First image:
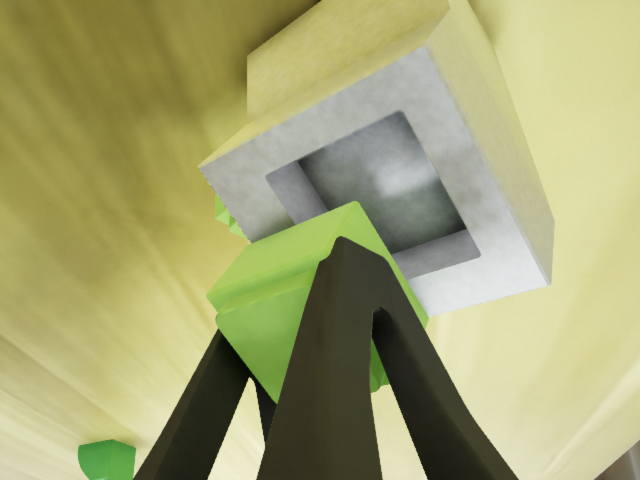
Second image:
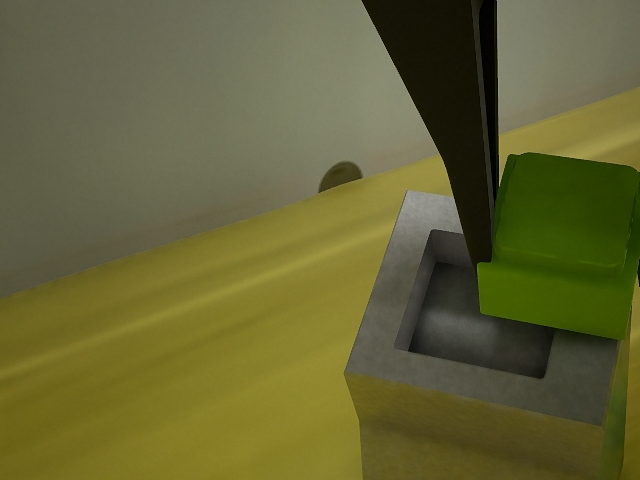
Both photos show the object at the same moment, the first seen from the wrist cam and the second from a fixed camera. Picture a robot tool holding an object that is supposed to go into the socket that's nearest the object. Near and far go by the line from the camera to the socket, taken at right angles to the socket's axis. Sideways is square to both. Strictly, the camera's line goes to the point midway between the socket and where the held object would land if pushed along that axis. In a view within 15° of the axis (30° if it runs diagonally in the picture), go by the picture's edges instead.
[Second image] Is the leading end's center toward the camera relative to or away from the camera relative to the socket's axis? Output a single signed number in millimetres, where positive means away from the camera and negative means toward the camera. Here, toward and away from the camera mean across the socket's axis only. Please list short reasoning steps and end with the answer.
The second image: leading end at [563, 268], socket at [484, 299]
The first image: leading end at [334, 281], socket at [369, 214]
Let g be the gap along the axis, d the offset away from the second image's camera, and s the offset to the right in the second image
s ≈ 17.9 mm
In the second image it looks 6.0 mm out along the axis: 0.52 g + 0.85 d - 0.06 s = 6.0
In the first image it looks 0.6 mm across the axis (right is positive): 0.93 d - 0.37 s = 0.6
Solving: g = 0.9 mm, d = 7.8 mm
Answer: 7.8
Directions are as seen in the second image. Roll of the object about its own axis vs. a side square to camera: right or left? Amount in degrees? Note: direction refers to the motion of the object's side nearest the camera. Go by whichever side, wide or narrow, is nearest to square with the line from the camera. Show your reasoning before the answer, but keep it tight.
Across its leading end, its midline runs from [494, 256] to [635, 280]
Square to the camera, that would run from [493, 264] to [636, 272]
So it's rolled about 8° left
Answer: left, 8 deg
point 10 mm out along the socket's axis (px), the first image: [355, 240]
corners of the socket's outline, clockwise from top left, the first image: [263, 175], [401, 108], [482, 256], [344, 299]
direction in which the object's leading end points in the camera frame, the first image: [0.34, -0.52, 0.78]
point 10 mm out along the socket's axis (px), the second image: [482, 275]
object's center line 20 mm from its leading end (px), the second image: [566, 216]
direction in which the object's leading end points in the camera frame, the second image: [0.17, 0.57, 0.80]
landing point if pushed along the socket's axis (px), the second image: [563, 270]
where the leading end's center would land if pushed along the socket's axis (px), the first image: [336, 279]
